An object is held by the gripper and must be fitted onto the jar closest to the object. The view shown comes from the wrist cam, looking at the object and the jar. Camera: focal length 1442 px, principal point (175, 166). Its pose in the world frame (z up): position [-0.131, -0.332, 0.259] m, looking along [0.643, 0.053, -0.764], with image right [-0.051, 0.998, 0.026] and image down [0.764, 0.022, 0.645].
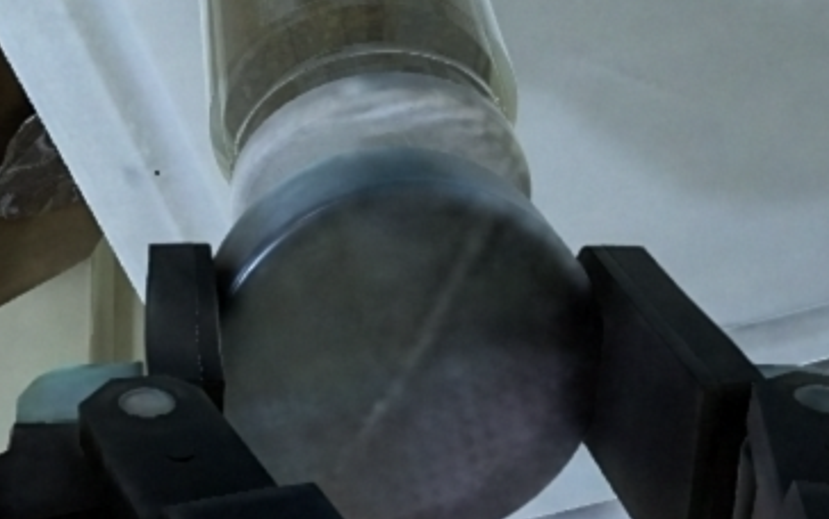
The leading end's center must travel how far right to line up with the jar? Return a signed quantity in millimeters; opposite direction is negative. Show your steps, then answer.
Leading end at (384, 323), jar at (382, 217)
Gap along the axis ≈ 18.0 mm
Pushed straight on, it lands at (365, 220)
Its miss has a component of 17.4 px left
Scale that way ≈ 7.89 px/mm
Offset = 17.4 / 7.89 = 2.2 mm
Answer: 2.2
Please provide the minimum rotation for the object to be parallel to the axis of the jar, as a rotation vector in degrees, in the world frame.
[-1, 22, 0]
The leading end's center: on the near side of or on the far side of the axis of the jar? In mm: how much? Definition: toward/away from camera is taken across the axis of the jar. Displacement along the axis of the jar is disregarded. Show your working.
Leading end at (384, 323), jar at (382, 217)
Gap along the axis ≈ 18.0 mm
Pushed straight on, it lands at (365, 220)
Its miss has a component of 0.3 px to the far side
Scale that way ≈ 5.71 px/mm
Offset = 0.3 / 5.71 = 0.1 mm
Answer: 0.1 mm to the far side
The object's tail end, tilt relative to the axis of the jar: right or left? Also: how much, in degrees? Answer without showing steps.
5° right
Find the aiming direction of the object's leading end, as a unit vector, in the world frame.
[0.37, 0.01, -0.93]
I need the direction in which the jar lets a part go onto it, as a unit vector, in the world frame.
[0.00, 0.00, -1.00]
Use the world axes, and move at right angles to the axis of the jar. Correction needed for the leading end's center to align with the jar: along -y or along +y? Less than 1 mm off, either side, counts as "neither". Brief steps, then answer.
Move right ≈ 2.2 mm, along [-0.28, 0.96, 0.00]
Move to the far side ≈ -0.1 mm, along [0.96, 0.28, 0.00]
y: 2.2 × 0.96 + -0.1 × 0.28 = 2.1 mm
Answer: +y
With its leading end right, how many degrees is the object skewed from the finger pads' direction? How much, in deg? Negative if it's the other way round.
0
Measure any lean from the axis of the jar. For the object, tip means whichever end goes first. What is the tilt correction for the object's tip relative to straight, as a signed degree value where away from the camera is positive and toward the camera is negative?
-21°
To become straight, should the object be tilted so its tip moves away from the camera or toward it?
It should be tilted so its tip moves toward the camera.
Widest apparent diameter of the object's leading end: 378 px
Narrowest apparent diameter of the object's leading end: 339 px
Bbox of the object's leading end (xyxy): [196, 143, 569, 488]
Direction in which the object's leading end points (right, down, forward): [-0.03, -0.31, 0.95]
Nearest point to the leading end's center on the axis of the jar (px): (402, 319)
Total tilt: 22°
